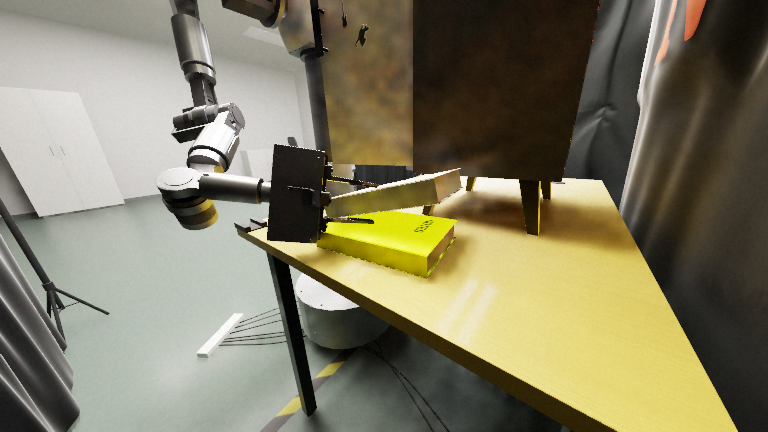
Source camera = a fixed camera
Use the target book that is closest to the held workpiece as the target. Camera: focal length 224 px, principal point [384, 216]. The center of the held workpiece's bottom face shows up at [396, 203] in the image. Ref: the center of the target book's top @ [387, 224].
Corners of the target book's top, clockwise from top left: [313, 228], [364, 206], [457, 219], [427, 255]
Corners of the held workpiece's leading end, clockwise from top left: [327, 219], [373, 202], [464, 187], [438, 204]
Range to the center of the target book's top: 45.9 cm
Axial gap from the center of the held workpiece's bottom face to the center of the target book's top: 38 mm
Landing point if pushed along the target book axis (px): [396, 220]
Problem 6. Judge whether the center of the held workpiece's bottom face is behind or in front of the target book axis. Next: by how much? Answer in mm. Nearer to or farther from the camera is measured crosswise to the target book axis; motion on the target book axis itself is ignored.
Unclear from this view: probably between 3 mm behind and 27 mm behind. I'd look again from closer, or from another side.
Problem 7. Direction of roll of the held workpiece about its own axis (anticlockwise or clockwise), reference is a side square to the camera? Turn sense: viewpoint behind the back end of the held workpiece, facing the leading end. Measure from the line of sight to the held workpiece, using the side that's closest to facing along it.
Clockwise
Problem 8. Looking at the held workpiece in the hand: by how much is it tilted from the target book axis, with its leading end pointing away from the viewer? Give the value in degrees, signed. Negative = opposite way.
-9
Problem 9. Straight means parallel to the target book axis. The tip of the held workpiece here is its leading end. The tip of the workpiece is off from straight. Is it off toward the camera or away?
toward
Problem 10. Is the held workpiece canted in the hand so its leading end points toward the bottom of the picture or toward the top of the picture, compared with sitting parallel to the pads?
Down
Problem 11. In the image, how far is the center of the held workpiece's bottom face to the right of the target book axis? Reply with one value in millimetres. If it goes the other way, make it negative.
21
